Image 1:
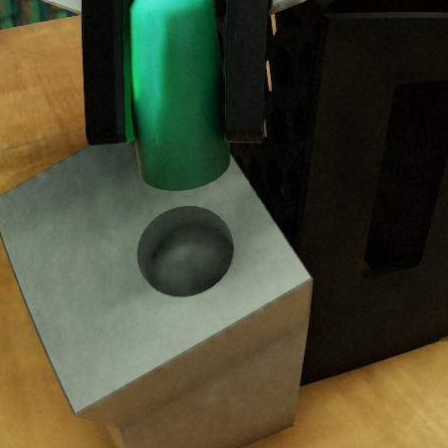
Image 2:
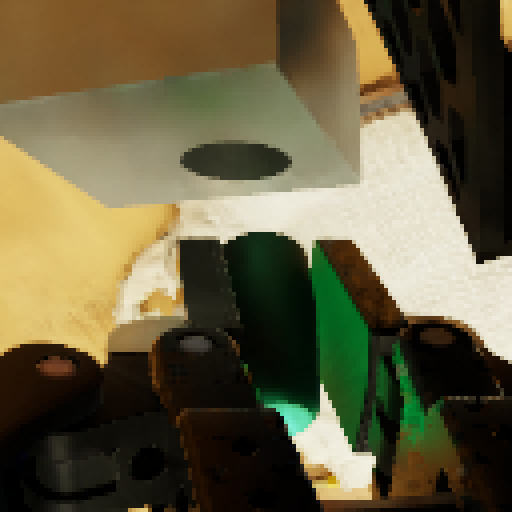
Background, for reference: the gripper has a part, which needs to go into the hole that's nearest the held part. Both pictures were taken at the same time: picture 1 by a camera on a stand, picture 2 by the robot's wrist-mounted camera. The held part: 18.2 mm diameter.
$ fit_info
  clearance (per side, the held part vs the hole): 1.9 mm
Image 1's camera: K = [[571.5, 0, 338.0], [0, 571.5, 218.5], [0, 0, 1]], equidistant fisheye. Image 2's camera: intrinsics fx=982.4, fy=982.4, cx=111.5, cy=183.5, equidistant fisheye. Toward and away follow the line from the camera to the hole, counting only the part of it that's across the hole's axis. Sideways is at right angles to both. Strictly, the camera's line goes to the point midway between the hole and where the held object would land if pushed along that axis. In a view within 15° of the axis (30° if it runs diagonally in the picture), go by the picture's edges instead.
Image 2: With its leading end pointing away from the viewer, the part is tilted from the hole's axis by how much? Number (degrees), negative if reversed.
26.1
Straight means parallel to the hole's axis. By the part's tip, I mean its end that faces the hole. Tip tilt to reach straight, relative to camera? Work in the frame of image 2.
26.1° toward the camera.
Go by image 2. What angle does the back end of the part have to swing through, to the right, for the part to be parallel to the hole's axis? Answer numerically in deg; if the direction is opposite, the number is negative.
-3.4
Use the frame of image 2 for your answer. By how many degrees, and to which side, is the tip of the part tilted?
3.4° to the left
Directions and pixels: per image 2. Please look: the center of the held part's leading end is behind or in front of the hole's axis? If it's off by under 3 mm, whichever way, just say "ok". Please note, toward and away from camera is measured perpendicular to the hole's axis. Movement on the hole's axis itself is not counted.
In front
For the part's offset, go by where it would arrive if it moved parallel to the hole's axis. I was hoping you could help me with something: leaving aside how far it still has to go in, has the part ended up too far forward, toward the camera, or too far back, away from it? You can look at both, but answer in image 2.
forward
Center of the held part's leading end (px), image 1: (184, 163)
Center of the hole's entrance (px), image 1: (184, 250)
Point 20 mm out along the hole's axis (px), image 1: (166, 210)
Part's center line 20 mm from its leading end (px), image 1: (170, 68)
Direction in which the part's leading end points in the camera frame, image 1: [-0.02, 0.78, 0.63]
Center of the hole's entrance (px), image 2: (235, 162)
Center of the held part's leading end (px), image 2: (260, 263)
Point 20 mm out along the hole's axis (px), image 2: (233, 260)
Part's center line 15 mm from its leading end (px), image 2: (264, 329)
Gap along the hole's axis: 22.7 mm
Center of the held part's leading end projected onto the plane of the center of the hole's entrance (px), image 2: (261, 147)
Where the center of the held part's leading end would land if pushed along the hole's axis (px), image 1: (201, 214)
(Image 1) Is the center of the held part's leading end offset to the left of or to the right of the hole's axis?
Right
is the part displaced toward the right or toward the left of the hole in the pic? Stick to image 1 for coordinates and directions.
toward the right
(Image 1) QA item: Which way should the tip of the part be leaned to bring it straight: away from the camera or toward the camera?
The tip should be leaned 25.0° away from the camera.
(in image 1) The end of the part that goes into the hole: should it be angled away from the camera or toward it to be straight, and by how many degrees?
Away from the camera, 25.0°
